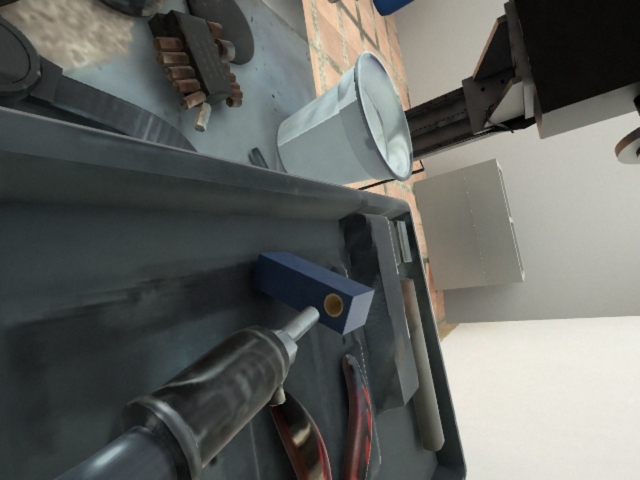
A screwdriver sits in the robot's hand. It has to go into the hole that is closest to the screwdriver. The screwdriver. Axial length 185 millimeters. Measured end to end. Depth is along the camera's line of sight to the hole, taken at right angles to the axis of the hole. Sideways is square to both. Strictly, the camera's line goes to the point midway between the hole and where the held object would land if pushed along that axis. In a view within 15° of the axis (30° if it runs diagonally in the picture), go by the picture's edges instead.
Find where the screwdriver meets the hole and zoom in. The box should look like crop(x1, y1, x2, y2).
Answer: crop(250, 260, 360, 370)
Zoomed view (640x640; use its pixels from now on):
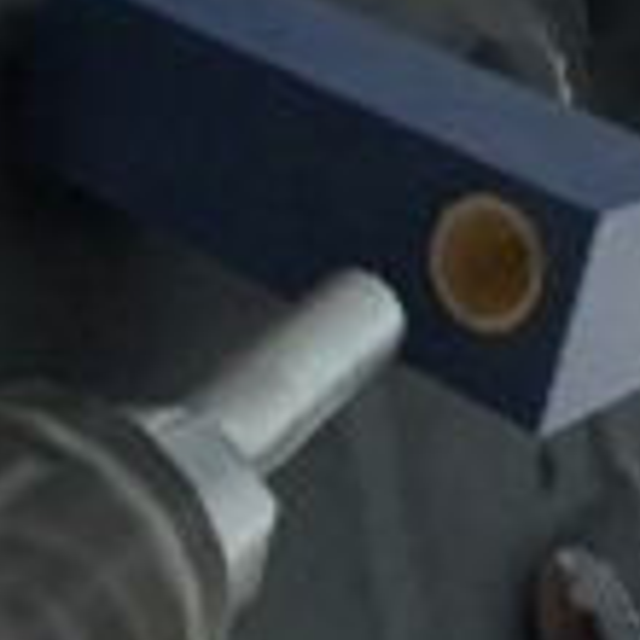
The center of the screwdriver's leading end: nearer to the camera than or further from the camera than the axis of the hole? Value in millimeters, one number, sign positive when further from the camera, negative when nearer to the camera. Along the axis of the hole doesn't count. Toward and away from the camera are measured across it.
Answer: 2.3
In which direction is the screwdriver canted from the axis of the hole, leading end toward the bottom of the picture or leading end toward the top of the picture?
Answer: Up
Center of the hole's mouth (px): x=485, y=262
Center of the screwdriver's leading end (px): x=364, y=310
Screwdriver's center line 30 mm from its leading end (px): x=136, y=506
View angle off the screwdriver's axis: 38.9 deg
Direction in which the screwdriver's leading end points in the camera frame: [0.46, -0.22, 0.86]
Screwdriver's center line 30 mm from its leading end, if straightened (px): x=94, y=403
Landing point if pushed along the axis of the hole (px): x=465, y=275
